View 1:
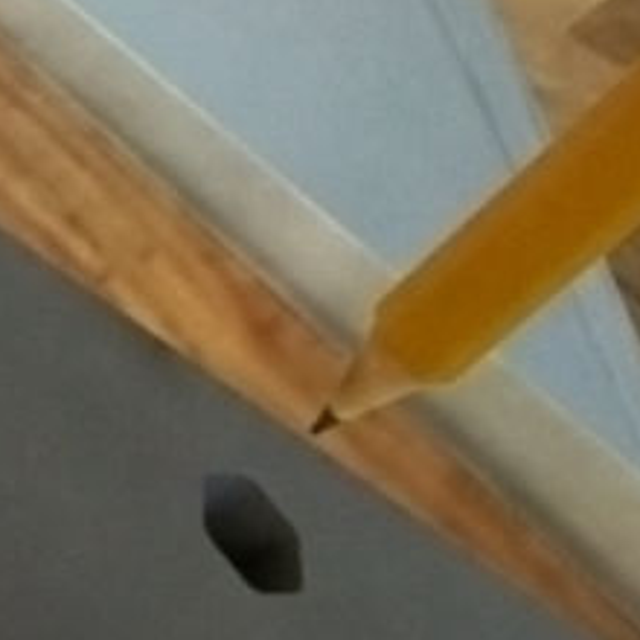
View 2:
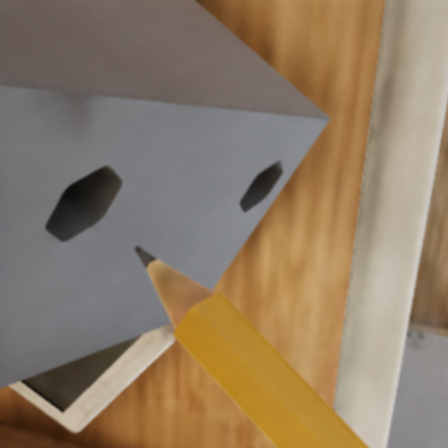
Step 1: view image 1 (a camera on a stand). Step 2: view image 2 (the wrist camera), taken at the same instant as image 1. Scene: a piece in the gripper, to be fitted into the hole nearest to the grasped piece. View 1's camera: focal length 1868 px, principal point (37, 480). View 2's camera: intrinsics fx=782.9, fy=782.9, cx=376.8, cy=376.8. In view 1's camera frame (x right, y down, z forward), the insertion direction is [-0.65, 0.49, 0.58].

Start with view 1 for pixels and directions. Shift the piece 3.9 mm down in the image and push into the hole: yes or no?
No. Tilt the piece's tail end 6° down in the image and 6° away from the camera, pivoting on its leading end. Then make that move, and push it straight in.
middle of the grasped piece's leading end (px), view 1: (312, 432)
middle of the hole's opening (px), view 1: (253, 533)
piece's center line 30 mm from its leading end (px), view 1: (595, 182)
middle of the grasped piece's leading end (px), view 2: (136, 247)
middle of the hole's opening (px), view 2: (85, 204)
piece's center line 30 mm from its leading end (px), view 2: (307, 431)
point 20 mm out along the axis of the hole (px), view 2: (205, 311)
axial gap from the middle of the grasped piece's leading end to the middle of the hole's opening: 9.8 mm
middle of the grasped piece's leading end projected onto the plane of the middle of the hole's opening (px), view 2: (74, 192)
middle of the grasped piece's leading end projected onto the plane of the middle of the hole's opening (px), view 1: (222, 494)
